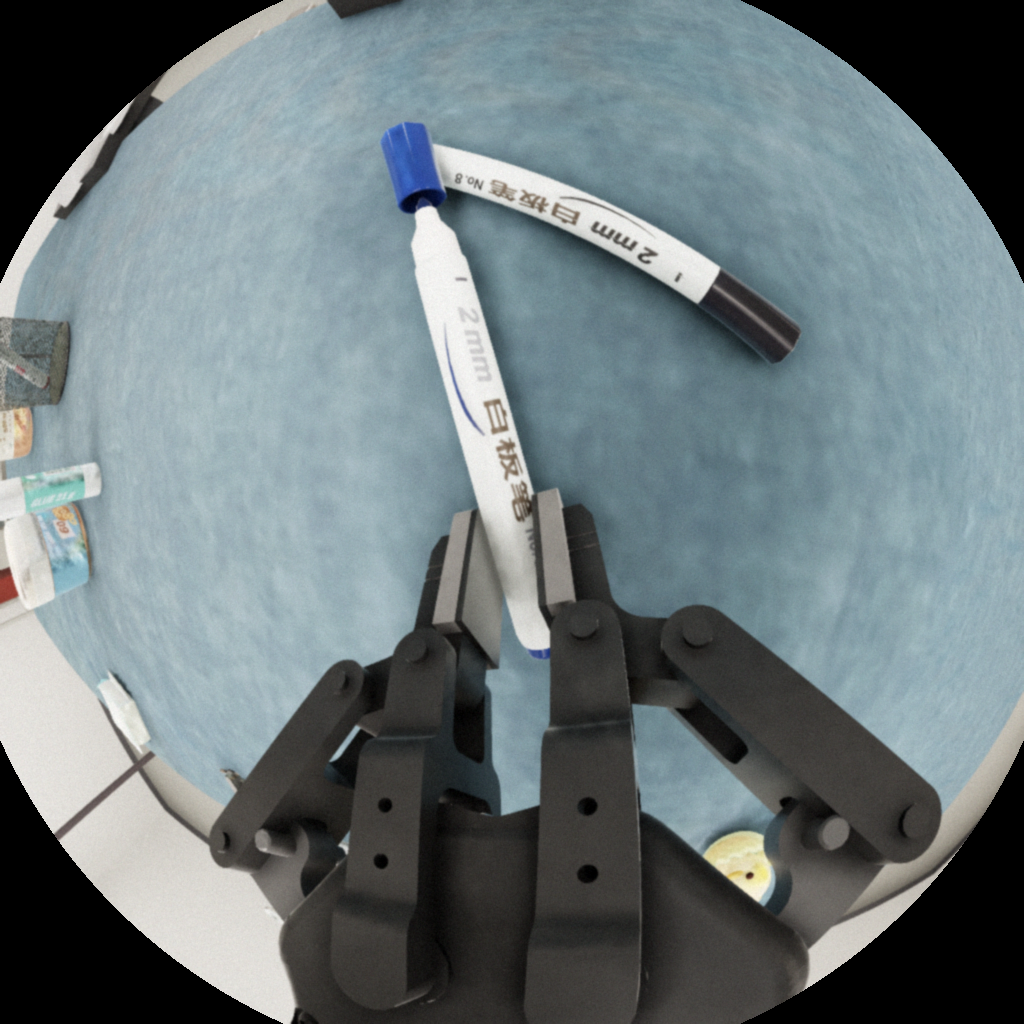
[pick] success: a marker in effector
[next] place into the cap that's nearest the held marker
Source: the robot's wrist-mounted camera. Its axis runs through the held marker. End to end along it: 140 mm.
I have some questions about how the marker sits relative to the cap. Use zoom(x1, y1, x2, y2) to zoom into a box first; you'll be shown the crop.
zoom(370, 170, 480, 280)
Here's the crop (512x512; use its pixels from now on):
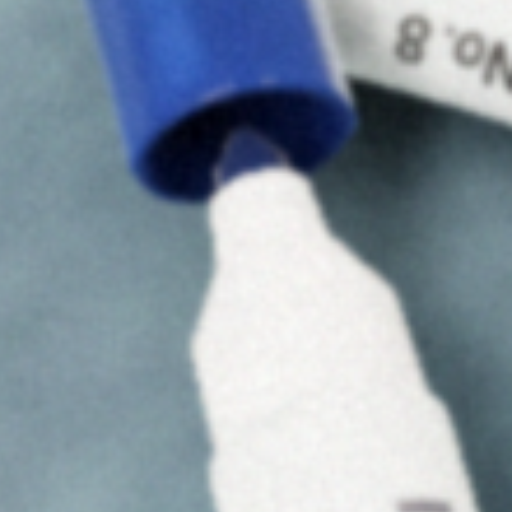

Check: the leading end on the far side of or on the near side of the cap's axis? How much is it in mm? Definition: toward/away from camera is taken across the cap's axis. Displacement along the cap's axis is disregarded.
near side, 1.7 mm

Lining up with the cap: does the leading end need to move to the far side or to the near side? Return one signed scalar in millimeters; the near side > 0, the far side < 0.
-1.7

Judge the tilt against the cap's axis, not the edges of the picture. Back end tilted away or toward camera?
toward

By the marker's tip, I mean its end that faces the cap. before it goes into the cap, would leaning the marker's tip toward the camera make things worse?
no
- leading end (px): [241, 135]
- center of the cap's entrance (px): [244, 146]
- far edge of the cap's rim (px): [257, 191]
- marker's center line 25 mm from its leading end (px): [324, 430]
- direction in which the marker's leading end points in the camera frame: [-0.27, -0.95, -0.16]

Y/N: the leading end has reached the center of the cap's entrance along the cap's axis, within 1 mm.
yes
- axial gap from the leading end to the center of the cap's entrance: 0.1 mm
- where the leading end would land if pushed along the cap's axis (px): [241, 134]
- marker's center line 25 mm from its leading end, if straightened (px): [328, 447]
